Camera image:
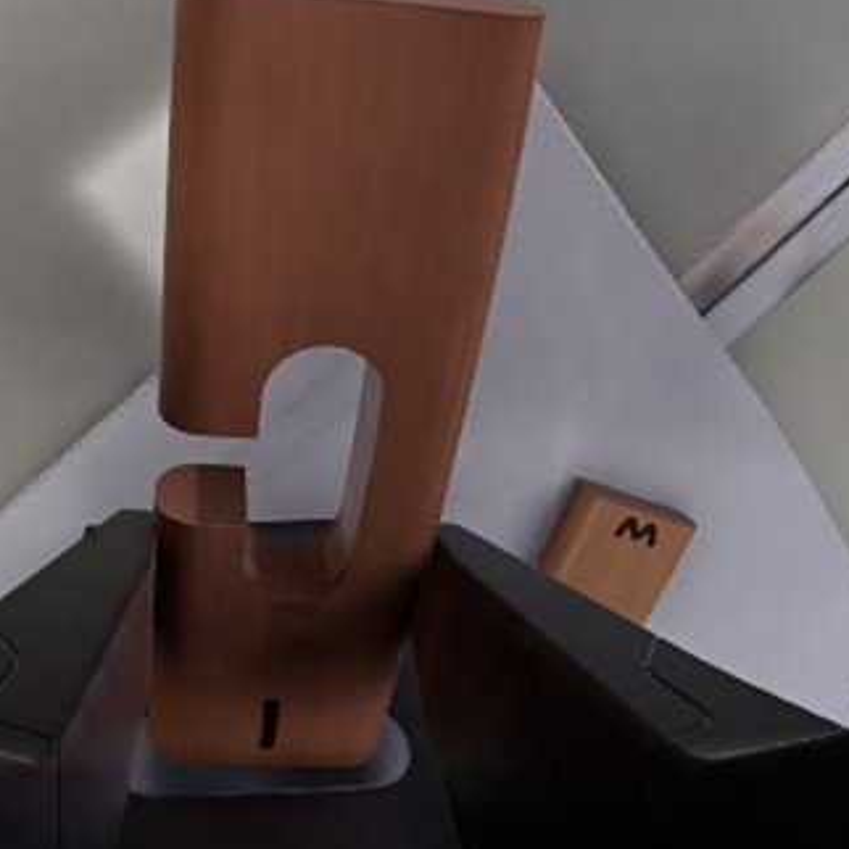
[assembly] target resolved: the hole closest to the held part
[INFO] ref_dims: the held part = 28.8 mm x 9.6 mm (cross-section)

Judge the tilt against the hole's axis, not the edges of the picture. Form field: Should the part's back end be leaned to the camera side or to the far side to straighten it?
The back end should be leaned 15° to the far side.
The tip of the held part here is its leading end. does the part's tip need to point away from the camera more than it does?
no
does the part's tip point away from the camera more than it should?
yes
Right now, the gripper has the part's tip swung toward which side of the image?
Left
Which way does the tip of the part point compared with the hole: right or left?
Left
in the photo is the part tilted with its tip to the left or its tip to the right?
left
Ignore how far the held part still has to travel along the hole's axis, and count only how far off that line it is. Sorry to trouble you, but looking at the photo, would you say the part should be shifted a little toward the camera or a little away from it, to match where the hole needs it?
away
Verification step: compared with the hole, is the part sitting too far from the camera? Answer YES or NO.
NO
